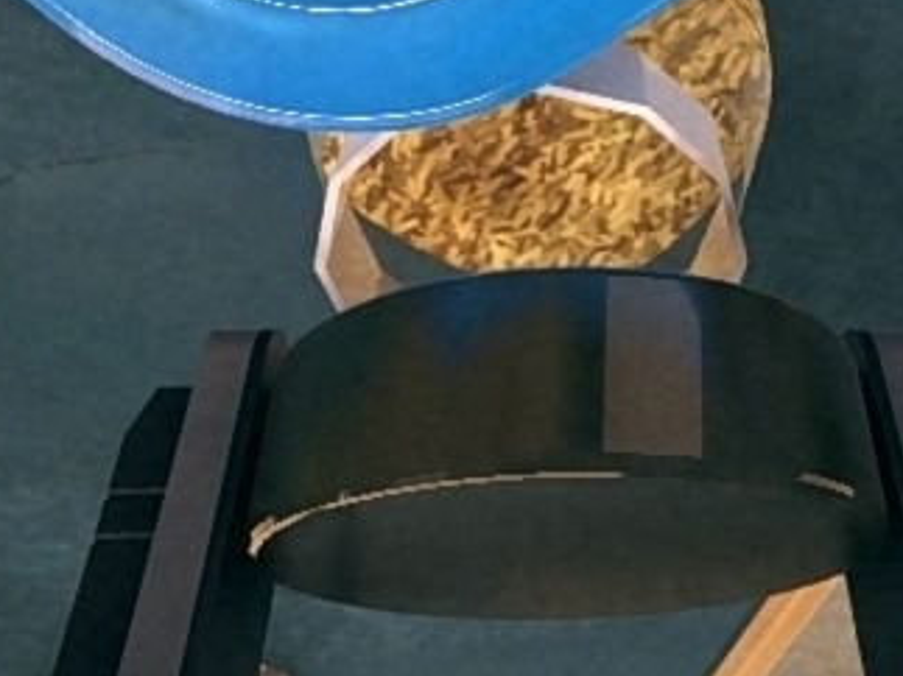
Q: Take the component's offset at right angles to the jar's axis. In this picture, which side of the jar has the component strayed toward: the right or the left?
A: It has strayed toward the right.

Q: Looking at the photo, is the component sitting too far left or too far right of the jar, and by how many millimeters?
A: Too far right, 5 mm

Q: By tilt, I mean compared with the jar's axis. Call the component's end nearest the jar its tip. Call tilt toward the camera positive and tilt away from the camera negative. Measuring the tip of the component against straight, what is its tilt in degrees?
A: +20°

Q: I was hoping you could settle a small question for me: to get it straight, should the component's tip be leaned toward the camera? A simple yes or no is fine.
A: No
